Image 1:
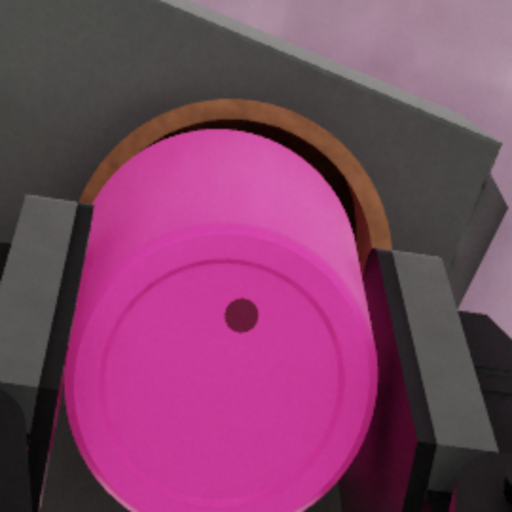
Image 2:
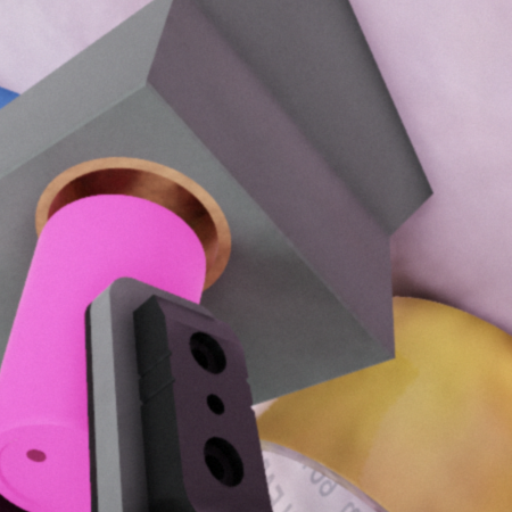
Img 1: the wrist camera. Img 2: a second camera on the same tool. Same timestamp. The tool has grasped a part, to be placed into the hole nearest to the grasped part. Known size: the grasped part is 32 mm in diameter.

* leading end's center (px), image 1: (216, 267)
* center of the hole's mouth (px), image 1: (230, 261)
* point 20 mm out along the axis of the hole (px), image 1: (233, 296)
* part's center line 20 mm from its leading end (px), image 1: (222, 311)
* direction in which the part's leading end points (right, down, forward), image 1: [-0.09, 0.03, 1.00]
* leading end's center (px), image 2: (120, 260)
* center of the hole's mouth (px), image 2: (131, 237)
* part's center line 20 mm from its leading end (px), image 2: (102, 340)
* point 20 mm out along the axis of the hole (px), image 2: (109, 313)
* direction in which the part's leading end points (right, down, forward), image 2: [0.18, -0.64, 0.75]
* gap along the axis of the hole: 5.2 mm
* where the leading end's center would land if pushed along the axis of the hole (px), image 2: (126, 241)
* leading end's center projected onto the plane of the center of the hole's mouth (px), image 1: (216, 259)
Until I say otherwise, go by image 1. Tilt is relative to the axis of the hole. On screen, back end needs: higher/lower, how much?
Higher, 2°
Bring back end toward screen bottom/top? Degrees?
Toward screen top, 2°
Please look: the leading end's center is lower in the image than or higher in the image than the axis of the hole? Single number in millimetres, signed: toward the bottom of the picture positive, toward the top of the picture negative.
-0.2
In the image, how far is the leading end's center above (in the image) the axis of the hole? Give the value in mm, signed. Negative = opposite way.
+0.2
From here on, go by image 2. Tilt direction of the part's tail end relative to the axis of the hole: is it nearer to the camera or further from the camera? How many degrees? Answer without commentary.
1° nearer
